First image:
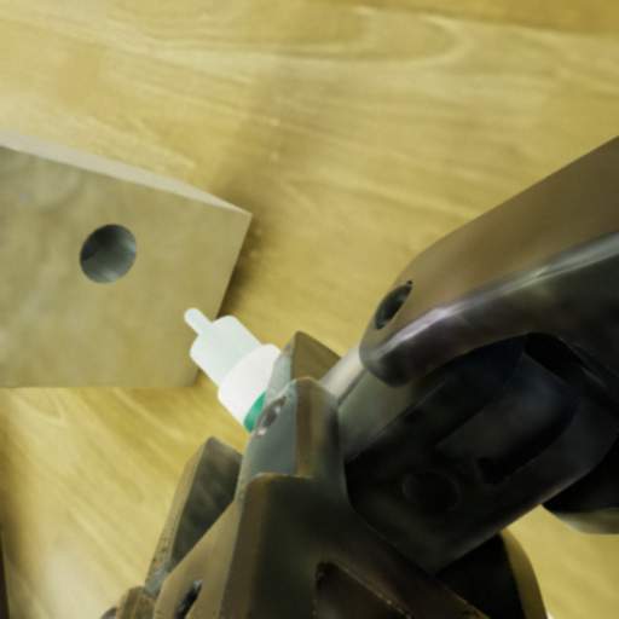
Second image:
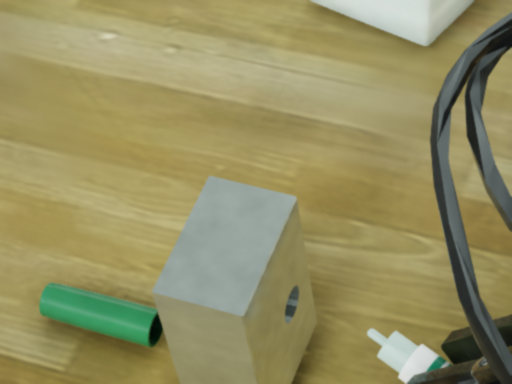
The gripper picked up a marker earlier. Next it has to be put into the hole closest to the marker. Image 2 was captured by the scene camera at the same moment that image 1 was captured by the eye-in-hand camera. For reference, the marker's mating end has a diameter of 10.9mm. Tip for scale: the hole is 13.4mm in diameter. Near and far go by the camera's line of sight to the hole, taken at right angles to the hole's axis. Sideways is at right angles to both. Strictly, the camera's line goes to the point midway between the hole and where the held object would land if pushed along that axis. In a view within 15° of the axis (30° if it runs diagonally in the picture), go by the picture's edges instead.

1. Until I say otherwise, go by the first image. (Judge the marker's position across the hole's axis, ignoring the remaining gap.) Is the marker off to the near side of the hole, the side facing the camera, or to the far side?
far
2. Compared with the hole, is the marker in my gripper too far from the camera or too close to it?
It's too far from the camera.
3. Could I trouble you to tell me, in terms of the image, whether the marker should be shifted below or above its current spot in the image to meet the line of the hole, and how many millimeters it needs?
Above, 0.6 mm
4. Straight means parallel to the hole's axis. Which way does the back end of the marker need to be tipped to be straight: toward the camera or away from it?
The back end needs to be tipped toward the camera.
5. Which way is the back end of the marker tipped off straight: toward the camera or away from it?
The back end is tipped away from the camera.
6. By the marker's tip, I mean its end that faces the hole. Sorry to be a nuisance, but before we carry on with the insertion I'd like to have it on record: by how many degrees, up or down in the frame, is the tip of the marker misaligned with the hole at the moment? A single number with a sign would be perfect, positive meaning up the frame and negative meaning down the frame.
+10°
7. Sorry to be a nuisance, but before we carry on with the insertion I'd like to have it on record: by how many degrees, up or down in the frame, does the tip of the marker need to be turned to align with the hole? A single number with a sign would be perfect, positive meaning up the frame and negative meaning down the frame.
-10°
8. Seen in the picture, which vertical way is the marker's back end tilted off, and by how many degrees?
Down, 10°
